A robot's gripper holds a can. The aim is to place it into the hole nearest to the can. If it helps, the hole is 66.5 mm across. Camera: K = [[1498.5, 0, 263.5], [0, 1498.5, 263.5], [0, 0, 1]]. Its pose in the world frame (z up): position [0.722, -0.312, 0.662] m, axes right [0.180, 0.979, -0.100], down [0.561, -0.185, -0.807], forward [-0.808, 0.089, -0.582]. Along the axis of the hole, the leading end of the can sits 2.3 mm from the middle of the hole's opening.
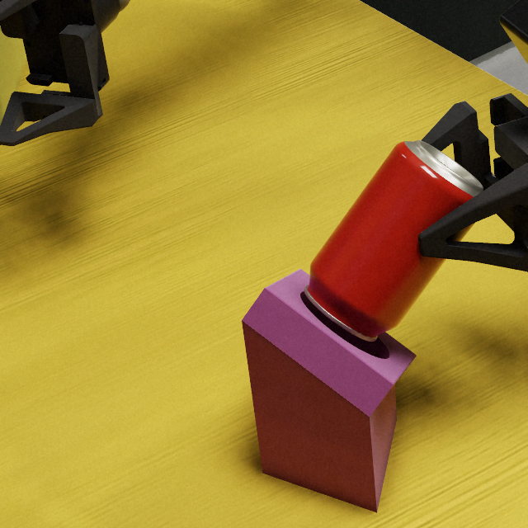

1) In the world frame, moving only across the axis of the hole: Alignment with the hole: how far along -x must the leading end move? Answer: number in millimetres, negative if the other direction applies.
-4.3
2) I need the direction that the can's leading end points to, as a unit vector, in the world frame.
[0.16, -0.68, -0.72]
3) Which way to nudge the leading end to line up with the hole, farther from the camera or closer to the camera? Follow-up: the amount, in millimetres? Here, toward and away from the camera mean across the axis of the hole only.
Hard to tell from this view: somewhere between 7.0 mm closer and 4.0 mm farther. A closer look or another angle would help.
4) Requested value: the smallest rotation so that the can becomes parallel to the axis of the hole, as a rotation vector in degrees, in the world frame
[0, 0, 0]
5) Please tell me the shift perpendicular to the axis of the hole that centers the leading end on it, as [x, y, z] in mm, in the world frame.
[4.3, 3.9, -2.7]
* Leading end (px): [339, 315]
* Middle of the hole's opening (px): [345, 324]
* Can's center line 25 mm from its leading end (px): [362, 282]
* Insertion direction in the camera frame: [-0.56, 0.80, 0.23]
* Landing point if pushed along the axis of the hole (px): [337, 318]
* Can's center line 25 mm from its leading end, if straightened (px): [362, 282]
